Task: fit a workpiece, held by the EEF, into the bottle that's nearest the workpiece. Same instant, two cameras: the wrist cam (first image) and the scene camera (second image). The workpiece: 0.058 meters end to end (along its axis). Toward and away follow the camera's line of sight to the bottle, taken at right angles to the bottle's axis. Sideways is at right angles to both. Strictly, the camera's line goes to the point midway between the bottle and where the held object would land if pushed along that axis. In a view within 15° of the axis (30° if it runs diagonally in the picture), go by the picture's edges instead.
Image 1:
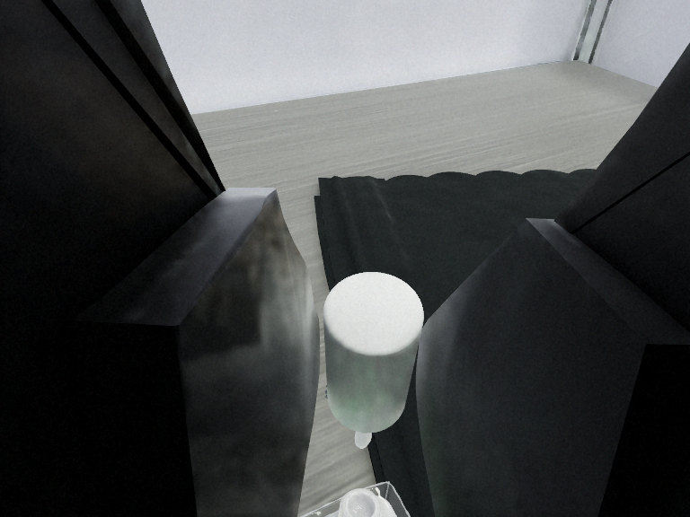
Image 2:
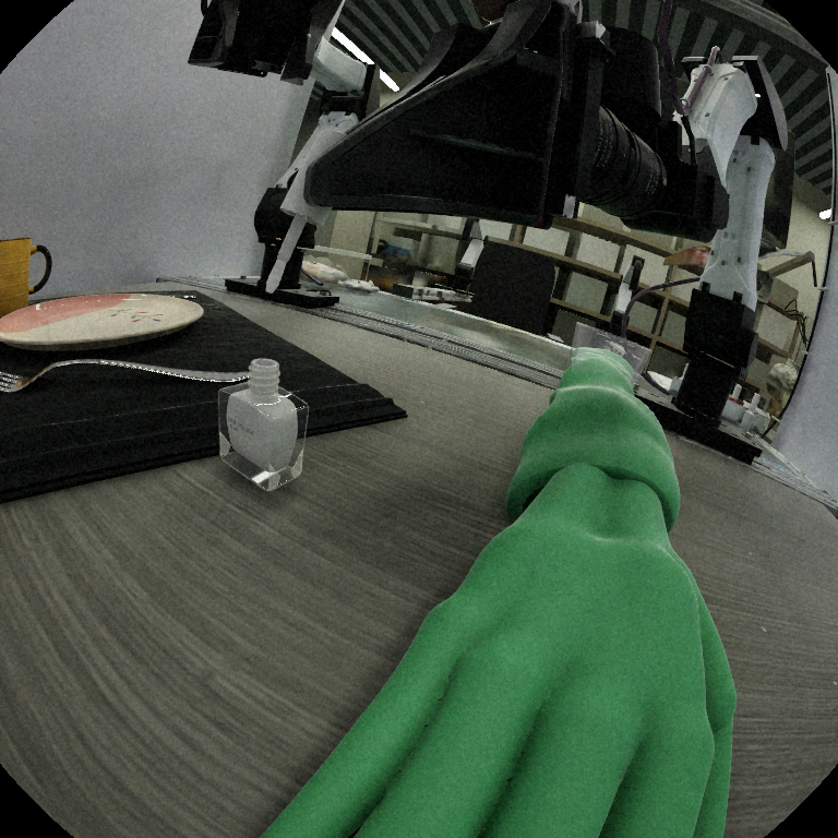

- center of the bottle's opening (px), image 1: (361, 505)
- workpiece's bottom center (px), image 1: (362, 444)
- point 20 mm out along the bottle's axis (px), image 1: (367, 463)
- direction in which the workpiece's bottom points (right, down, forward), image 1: [0.00, 0.64, 0.77]
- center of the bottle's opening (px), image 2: (265, 362)
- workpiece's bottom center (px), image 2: (269, 292)
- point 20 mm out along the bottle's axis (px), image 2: (271, 306)
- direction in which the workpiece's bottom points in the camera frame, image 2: [-0.42, 0.87, 0.25]
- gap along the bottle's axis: 25 mm
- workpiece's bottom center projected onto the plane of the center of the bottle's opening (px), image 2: (260, 363)
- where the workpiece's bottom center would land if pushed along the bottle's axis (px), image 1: (355, 498)
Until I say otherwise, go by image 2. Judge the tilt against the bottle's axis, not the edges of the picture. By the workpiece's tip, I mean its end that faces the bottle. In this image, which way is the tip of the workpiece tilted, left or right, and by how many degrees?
Left, 14 degrees
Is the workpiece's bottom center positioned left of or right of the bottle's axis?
left
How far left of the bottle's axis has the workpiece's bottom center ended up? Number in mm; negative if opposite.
+1
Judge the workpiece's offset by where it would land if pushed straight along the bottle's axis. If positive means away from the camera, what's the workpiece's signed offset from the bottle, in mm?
-2 mm
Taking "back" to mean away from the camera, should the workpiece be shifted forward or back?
back
